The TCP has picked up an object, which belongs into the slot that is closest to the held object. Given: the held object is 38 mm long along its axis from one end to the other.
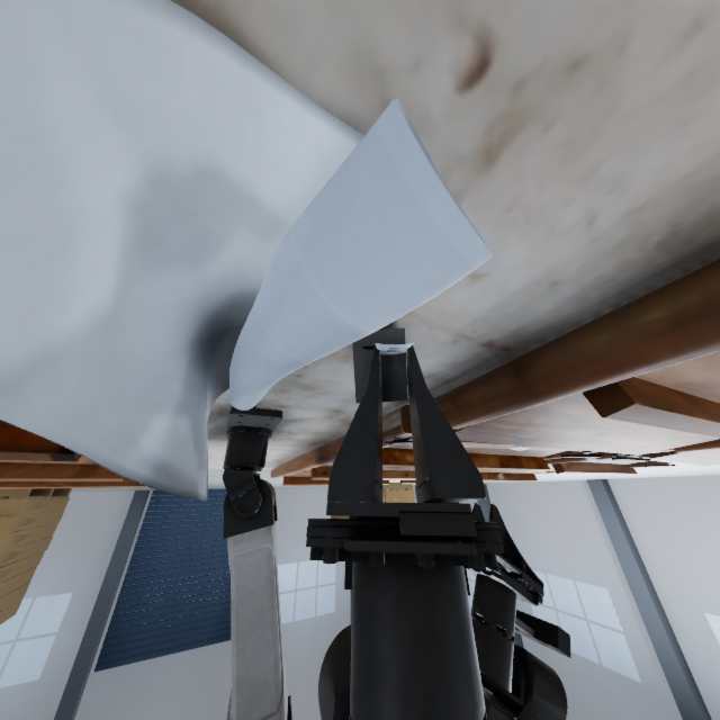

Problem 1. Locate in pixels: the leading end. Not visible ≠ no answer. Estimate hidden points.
[392, 353]
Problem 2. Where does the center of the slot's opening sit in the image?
[377, 347]
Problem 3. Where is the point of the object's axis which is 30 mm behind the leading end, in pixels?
[395, 346]
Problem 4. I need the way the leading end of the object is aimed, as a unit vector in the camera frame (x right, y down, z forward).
[0.08, 0.10, 0.99]
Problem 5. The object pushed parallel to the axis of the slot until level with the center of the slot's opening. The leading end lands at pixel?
[392, 353]
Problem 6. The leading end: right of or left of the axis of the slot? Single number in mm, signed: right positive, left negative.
10
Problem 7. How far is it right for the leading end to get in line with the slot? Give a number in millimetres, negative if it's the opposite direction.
-10
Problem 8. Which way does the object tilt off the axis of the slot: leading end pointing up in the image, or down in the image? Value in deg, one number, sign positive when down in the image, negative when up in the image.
9
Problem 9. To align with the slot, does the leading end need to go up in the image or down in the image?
up
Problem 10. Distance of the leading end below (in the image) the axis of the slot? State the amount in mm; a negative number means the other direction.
4
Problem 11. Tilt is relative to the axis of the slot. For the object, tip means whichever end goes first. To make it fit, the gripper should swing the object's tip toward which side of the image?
Left
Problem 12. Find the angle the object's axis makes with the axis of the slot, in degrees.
10°
